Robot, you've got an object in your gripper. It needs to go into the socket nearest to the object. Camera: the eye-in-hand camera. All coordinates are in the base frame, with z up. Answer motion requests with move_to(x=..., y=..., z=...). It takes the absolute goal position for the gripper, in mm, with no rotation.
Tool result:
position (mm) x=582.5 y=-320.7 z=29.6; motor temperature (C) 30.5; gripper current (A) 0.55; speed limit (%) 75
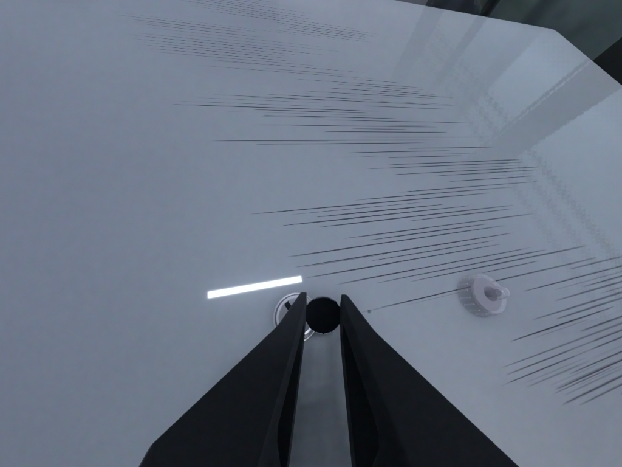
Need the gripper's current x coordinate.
582.5
